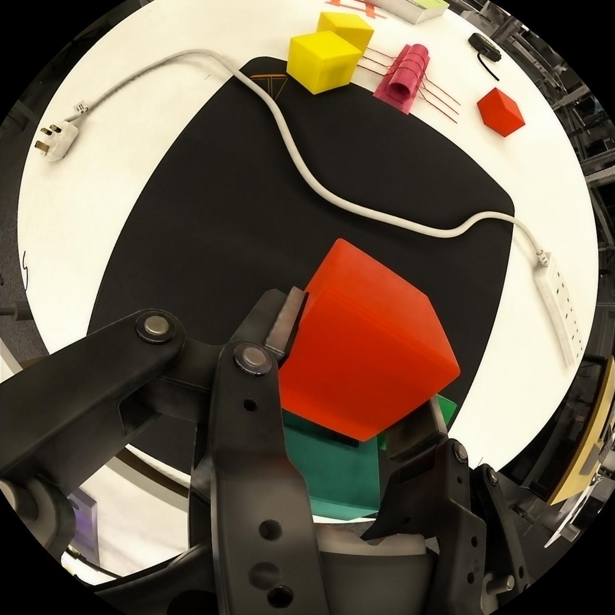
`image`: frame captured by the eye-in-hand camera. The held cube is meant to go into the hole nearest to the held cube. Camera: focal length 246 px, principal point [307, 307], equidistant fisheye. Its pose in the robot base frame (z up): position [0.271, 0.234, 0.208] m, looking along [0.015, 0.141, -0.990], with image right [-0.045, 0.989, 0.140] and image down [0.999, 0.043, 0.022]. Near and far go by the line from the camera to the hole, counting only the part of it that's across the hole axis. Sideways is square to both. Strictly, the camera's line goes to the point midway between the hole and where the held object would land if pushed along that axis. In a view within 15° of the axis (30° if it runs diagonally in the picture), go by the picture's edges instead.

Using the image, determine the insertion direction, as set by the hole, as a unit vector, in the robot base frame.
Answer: [0.78, -0.37, -0.51]
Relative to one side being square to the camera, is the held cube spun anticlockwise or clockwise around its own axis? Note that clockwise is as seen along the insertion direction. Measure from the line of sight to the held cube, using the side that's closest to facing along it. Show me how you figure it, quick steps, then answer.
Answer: Across its leading end, its midline runs from [271, 350] to [365, 398]
Square to the camera, that would run from [281, 339] to [361, 413]
So it's rolled about 23° anticlockwise
So: Anticlockwise
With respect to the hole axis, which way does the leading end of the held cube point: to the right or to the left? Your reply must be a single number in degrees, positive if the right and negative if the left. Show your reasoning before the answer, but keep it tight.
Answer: Leading end at [321, 376]
30 mm back along its center line: [362, 332]
If it were straight, that would be at [360, 328]
The difference has a component of 3.5 px to the right
At about 2.64 px/mm, that's 3.5 / 2.64 = 1.3 mm
Its tail end leans asin(1.3 / 30) = 2° that way, so its leading end points to the left
So: -2
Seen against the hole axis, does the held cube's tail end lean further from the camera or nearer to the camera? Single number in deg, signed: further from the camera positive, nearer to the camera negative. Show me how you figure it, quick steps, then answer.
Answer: If it were straight, the held cube would be seen about 51° from end-on
It's seen about 48° from end-on
Its tail end leans 51 - 48 = 3° nearer to the camera, so its leading end points further from the camera
So: -3
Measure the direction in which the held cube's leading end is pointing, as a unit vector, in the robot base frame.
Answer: [0.74, -0.37, -0.57]
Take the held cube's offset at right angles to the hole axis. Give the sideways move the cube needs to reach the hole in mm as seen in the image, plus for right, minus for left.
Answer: +2.5 mm
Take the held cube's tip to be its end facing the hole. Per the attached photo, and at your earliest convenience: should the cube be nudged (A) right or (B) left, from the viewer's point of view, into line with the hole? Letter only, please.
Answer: A
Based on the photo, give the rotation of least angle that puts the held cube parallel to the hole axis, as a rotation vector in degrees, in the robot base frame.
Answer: [-1, -4, 1]
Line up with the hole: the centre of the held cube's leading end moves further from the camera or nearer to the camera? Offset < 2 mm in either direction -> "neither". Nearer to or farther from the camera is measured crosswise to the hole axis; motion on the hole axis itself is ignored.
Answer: Further
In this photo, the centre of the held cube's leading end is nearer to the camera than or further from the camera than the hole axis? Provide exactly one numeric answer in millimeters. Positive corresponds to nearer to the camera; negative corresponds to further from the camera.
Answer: 6.3
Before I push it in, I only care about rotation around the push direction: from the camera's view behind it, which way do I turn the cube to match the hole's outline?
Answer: Counterclockwise
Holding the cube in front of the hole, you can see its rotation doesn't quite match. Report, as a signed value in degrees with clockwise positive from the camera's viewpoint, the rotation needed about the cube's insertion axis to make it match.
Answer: -2 degrees
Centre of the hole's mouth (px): [316, 390]
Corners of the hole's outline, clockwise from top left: [281, 338], [356, 375], [359, 448], [256, 410]
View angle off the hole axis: 48°
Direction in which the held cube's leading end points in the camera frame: [-0.48, 0.71, 0.52]
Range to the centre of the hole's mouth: 12.4 cm
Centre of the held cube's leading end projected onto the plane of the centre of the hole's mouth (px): [306, 393]
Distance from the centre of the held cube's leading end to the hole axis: 6.8 mm
